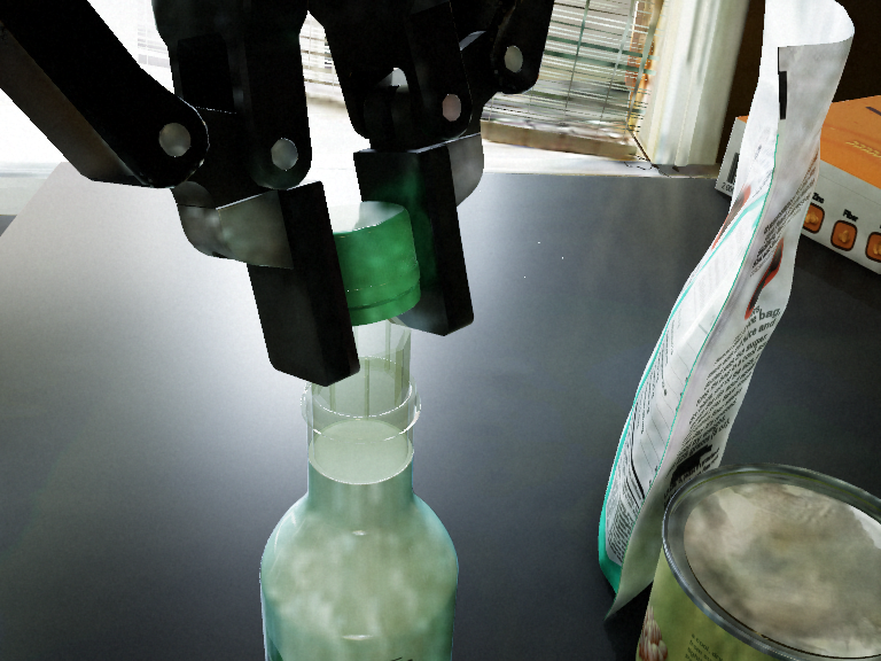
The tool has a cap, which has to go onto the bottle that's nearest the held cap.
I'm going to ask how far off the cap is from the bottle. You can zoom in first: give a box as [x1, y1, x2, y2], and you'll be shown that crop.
[250, 170, 500, 420]
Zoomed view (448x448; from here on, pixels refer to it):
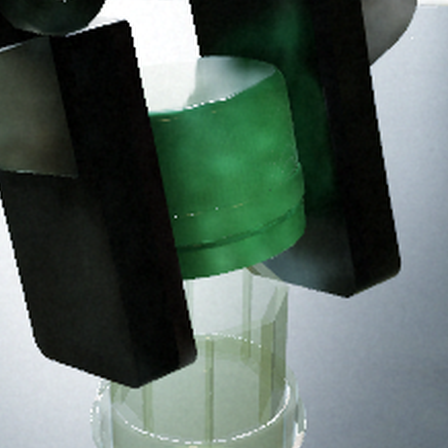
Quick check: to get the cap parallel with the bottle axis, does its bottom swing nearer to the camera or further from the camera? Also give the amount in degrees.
11° further
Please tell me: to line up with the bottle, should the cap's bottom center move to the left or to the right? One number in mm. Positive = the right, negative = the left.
0
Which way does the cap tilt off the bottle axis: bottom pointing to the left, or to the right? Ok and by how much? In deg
10° right
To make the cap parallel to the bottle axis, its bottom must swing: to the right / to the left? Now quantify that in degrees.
10° left
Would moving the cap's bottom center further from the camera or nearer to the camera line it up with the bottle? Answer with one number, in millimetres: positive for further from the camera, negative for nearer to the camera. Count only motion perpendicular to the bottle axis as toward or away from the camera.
-1
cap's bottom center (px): [196, 241]
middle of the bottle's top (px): [199, 291]
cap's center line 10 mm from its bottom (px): [182, 157]
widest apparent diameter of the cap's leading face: 222 px
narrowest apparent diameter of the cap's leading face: 72 px
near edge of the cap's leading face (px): [192, 281]
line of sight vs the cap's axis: 71°
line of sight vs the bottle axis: 58°
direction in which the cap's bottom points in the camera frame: [0.13, 0.92, 0.37]
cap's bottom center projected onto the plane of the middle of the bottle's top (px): [196, 289]
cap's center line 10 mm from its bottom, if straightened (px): [197, 163]
